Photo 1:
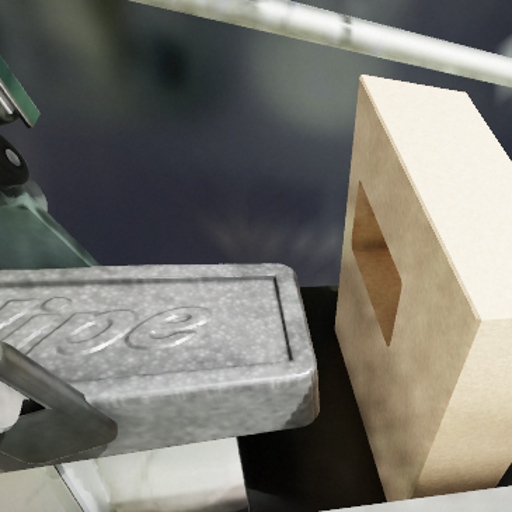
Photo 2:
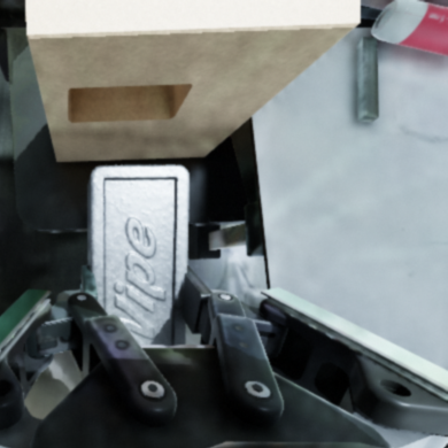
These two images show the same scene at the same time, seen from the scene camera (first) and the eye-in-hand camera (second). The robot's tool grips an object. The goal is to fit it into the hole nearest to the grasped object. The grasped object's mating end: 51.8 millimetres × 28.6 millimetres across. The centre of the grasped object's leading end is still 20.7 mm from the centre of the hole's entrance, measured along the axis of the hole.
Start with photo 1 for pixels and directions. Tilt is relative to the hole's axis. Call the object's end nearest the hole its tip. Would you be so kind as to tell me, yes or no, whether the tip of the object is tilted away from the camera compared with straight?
No
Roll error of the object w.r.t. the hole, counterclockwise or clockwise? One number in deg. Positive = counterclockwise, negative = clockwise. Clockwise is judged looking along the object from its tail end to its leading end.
0
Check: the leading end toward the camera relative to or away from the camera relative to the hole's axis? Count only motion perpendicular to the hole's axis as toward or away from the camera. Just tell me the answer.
Away
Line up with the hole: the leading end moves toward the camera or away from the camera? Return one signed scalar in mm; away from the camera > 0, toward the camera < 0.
-13
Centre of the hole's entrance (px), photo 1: (373, 262)
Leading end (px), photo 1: (309, 342)
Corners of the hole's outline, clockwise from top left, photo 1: (358, 176), (403, 284), (388, 351), (350, 245)
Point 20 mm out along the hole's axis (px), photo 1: (309, 263)
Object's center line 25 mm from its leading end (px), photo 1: (226, 349)
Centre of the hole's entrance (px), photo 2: (125, 105)
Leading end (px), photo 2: (134, 170)
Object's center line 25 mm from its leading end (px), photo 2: (134, 216)
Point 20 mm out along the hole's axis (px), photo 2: (126, 150)
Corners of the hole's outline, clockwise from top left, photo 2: (65, 88), (195, 83), (172, 119), (68, 122)
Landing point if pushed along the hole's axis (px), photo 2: (133, 131)
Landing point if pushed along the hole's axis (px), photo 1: (370, 337)
